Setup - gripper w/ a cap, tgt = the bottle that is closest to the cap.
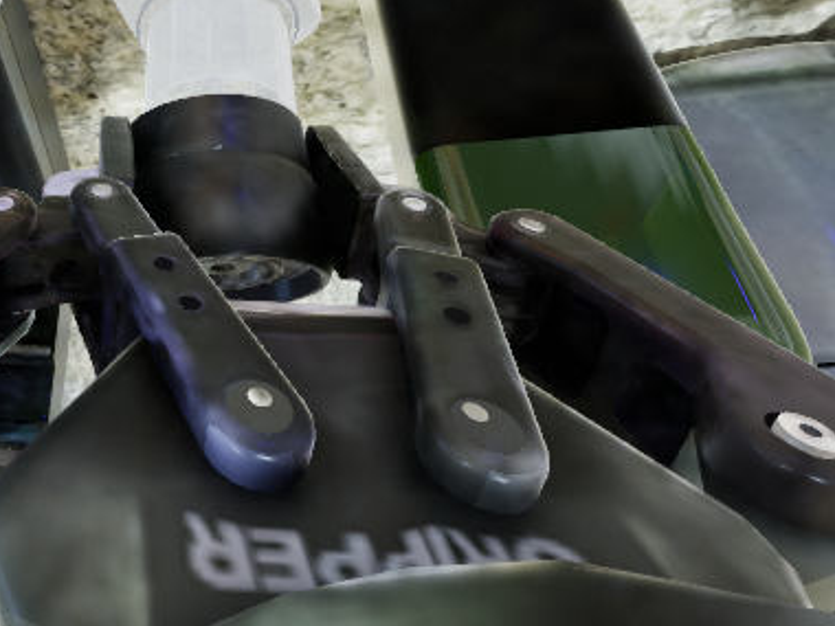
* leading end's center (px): [210, 139]
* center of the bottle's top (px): [217, 121]
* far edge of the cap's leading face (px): [211, 176]
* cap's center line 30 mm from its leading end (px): [221, 248]
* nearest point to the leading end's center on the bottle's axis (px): [217, 142]
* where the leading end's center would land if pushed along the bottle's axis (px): [210, 117]
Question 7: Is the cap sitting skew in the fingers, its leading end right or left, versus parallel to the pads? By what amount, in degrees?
left, 1.5°
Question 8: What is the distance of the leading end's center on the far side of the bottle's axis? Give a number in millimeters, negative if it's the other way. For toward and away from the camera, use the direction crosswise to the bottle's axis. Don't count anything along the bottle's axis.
-1.5
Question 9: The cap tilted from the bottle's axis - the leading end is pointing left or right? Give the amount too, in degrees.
left, 3.9°
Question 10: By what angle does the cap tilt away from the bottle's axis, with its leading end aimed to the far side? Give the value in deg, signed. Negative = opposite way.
-6.0
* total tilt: 7.1°
